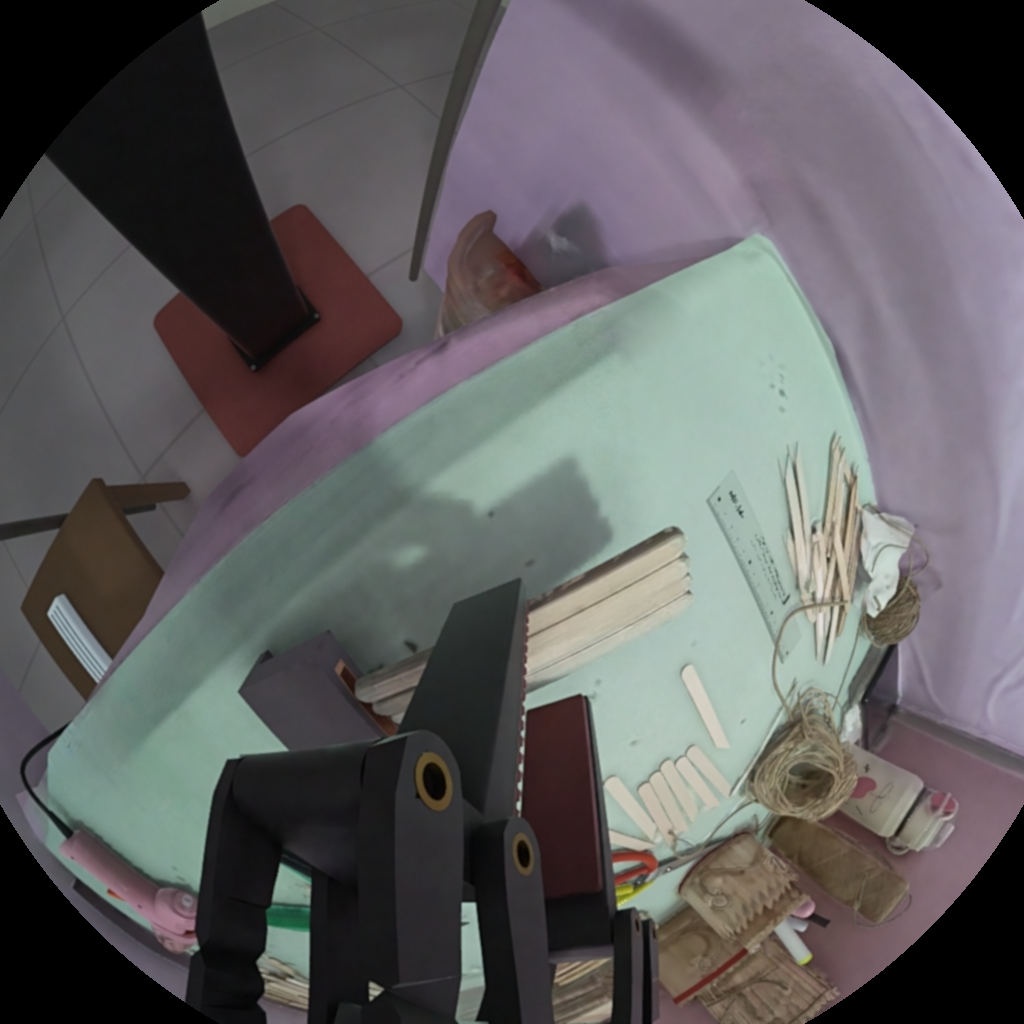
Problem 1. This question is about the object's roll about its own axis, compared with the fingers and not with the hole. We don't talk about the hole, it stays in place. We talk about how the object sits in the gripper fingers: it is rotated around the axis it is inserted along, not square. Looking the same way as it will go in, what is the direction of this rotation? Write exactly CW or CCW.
CCW
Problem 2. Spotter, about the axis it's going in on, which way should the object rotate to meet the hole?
Clockwise
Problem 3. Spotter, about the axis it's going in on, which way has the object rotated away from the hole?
Counterclockwise
